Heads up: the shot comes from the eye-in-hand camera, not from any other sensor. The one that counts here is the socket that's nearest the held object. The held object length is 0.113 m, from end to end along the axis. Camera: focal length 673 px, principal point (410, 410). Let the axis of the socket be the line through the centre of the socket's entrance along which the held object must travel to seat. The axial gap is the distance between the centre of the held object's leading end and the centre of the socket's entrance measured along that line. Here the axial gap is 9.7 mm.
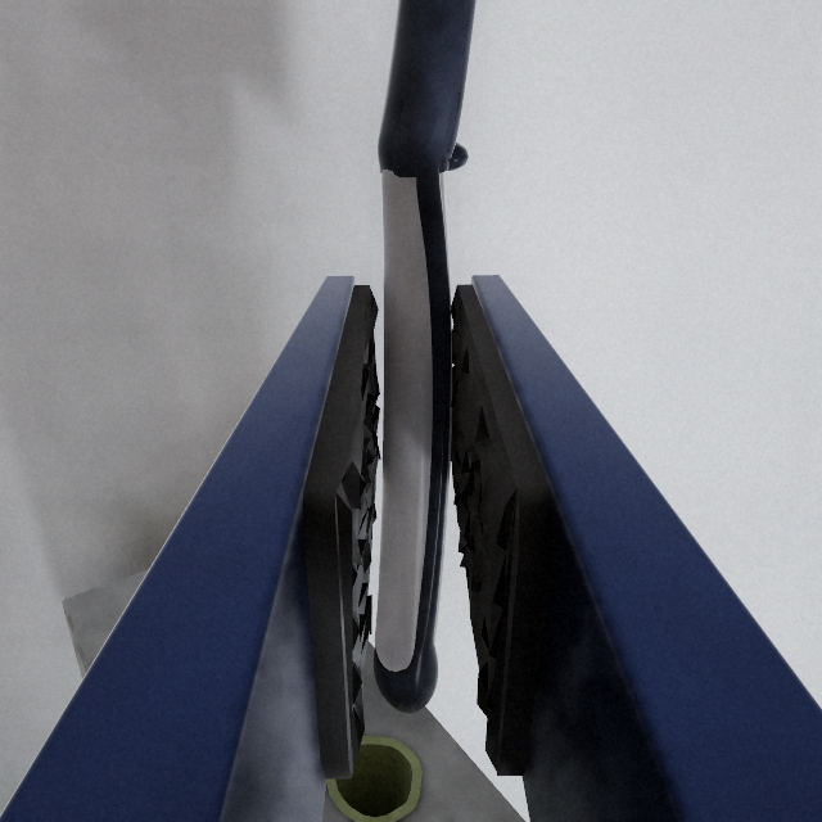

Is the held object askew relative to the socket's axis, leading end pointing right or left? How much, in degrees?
0°
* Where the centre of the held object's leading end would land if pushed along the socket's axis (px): (404, 735)

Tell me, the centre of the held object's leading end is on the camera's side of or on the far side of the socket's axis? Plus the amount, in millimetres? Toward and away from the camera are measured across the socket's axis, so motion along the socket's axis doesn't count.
Far side, 8 mm

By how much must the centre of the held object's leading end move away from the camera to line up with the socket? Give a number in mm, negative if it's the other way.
-8
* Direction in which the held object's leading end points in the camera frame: [-0.02, 0.90, 0.44]

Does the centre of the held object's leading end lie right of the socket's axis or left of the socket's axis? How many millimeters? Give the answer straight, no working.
Right, 5 mm

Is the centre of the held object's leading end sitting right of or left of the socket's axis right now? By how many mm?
Right, 5 mm

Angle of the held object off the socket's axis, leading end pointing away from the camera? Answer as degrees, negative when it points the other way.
1
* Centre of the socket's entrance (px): (374, 777)
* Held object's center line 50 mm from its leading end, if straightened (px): (409, 414)
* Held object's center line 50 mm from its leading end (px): (411, 417)
